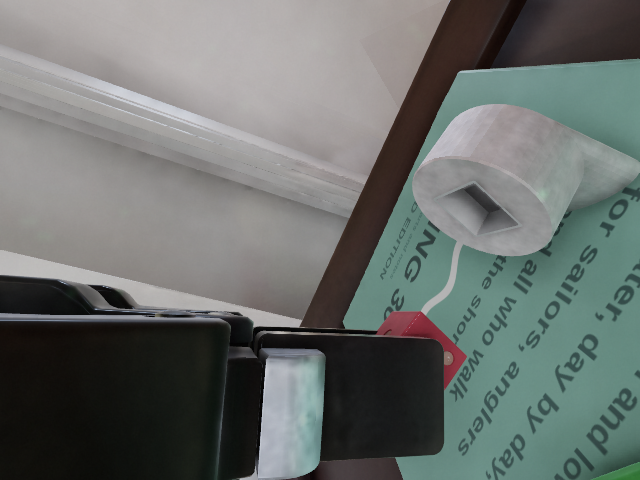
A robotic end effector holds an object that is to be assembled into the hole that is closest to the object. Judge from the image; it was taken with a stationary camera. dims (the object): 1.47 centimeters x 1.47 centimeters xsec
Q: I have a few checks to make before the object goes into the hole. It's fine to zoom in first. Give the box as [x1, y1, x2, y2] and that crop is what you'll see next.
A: [320, 150, 610, 440]
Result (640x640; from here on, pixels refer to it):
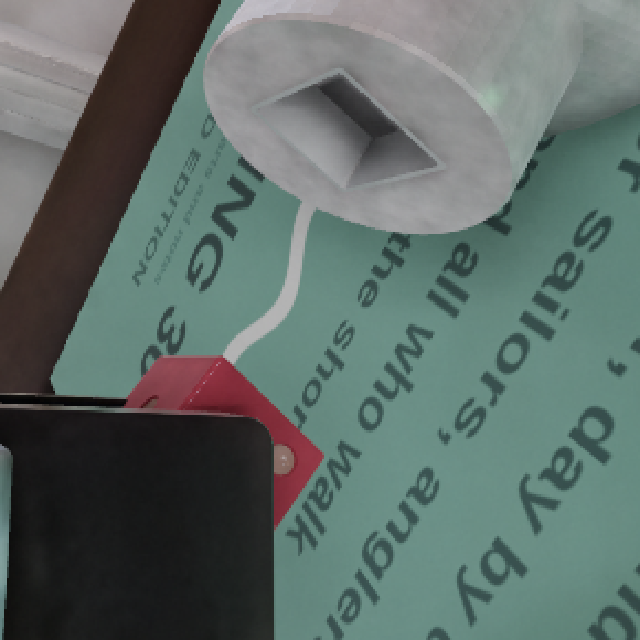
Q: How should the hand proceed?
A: Tilt the object's tail end 5° right, pivoting on its leading end. Turn it 3° clockwise, as seen from its tail end. Move the object 5 mm left and 2 mm closer to the camera. Then slide it straight in.
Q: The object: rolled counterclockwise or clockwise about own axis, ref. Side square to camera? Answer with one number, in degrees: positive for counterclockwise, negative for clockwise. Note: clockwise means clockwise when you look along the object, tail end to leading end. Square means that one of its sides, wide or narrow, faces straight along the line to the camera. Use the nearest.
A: -24
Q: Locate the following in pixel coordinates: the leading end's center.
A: (237, 401)
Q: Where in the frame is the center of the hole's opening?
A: (341, 135)
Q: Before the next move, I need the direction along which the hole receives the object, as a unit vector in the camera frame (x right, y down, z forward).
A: [0.58, -0.76, 0.31]
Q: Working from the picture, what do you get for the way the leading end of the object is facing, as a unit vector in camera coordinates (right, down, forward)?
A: [0.65, -0.70, 0.30]
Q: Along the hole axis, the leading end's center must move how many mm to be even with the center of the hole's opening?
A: 34 mm
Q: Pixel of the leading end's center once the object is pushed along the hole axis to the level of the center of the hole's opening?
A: (377, 163)
